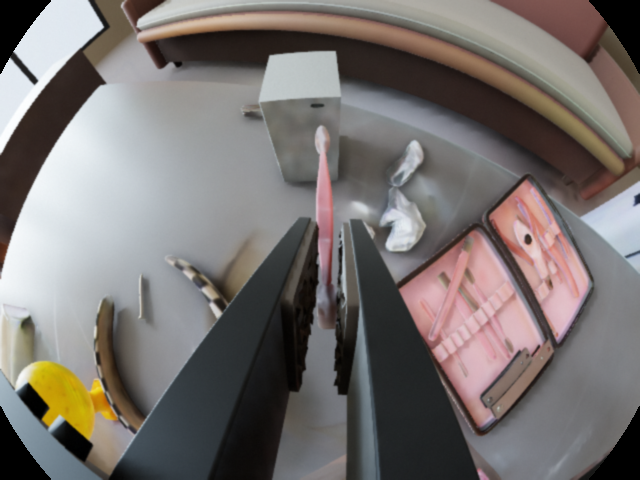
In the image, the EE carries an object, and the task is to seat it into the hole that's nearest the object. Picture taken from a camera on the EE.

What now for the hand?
Shift the object 2 mm left and 7 mm farther from the camera. Then guide it straight in.
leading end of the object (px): (321, 126)
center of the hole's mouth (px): (317, 105)
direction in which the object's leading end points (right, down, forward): [-0.03, -0.95, 0.31]
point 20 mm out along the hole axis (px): (317, 131)
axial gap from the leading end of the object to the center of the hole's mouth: 23 mm
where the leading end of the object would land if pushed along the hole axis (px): (320, 96)
